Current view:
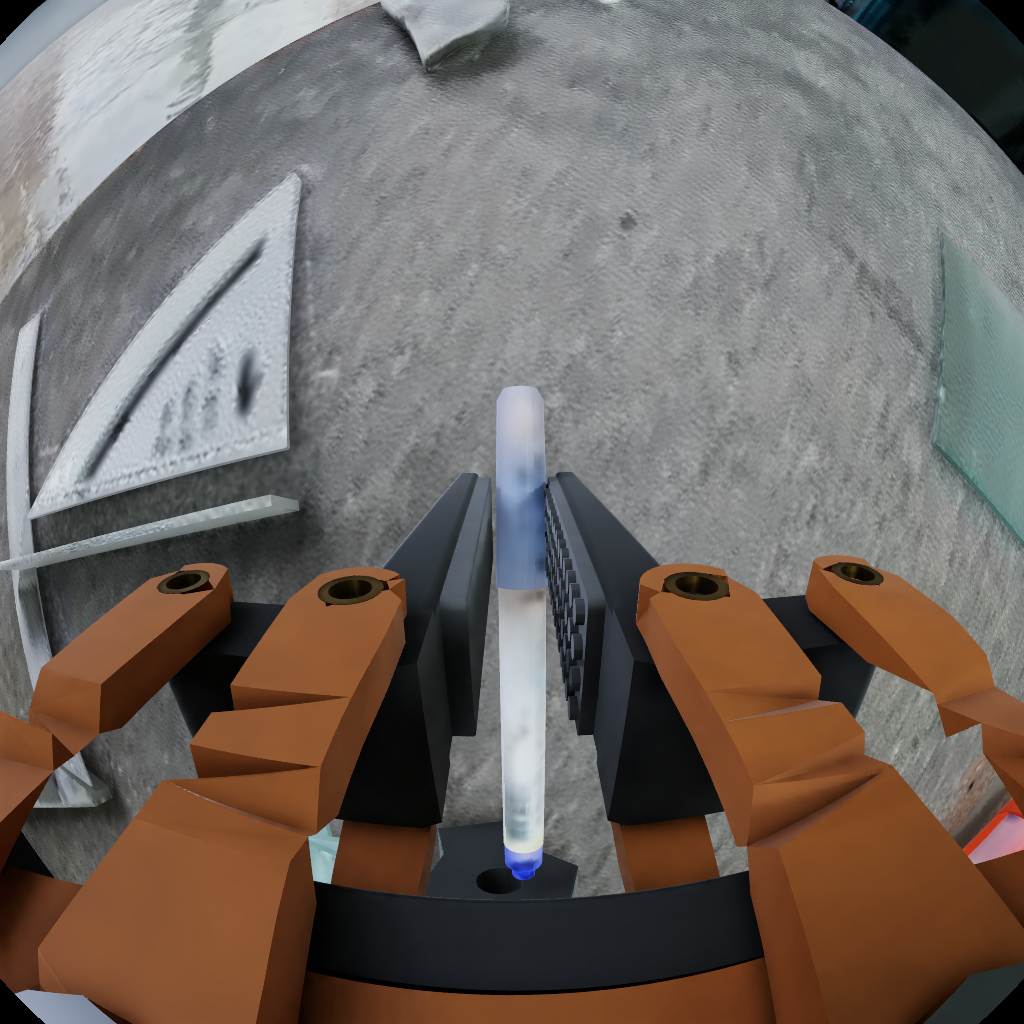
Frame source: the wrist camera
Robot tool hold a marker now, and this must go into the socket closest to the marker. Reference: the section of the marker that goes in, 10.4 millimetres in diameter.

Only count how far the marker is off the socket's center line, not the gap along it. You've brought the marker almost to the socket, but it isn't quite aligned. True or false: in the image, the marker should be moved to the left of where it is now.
True

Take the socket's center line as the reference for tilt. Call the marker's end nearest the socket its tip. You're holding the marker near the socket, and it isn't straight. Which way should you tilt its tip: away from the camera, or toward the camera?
toward

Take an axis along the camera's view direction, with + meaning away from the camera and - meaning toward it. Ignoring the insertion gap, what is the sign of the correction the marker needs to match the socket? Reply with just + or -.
+

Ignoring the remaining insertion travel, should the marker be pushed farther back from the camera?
Yes.
